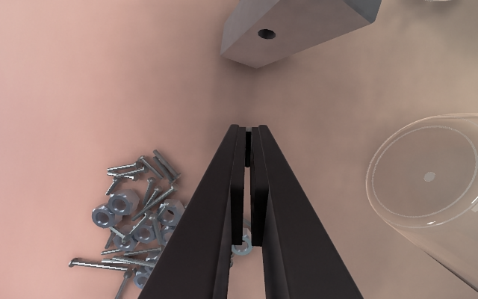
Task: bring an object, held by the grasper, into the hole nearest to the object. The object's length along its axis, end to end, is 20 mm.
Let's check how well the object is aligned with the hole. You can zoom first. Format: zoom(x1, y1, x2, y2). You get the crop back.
zoom(120, 0, 370, 250)
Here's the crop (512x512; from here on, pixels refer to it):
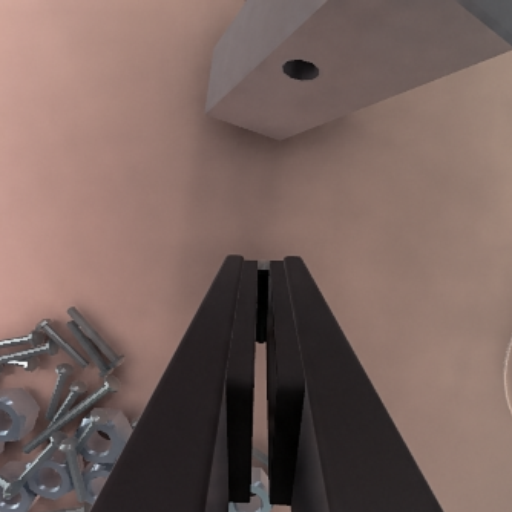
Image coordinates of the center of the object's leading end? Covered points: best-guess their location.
x=263, y=260
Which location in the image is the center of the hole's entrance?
x=300, y=70
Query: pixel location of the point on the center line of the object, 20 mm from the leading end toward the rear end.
x=261, y=340
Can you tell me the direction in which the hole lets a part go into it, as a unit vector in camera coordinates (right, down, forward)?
[0.18, -0.96, -0.22]
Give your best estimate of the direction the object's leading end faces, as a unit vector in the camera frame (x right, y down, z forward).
[0.01, -0.92, -0.39]
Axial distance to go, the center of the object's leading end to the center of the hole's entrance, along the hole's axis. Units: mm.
35.0 mm
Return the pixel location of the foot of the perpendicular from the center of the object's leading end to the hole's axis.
x=263, y=261
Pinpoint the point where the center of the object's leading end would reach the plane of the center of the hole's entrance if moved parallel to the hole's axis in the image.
x=298, y=81
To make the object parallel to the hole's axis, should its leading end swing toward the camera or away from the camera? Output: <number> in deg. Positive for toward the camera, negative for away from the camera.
-11
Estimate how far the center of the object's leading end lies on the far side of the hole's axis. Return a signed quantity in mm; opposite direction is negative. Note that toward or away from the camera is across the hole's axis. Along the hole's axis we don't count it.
+4.1
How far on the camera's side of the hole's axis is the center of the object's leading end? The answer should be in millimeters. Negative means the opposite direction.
-4.1
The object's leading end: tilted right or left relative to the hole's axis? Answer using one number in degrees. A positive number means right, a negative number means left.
-9
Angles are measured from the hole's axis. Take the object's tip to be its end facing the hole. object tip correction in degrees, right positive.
9
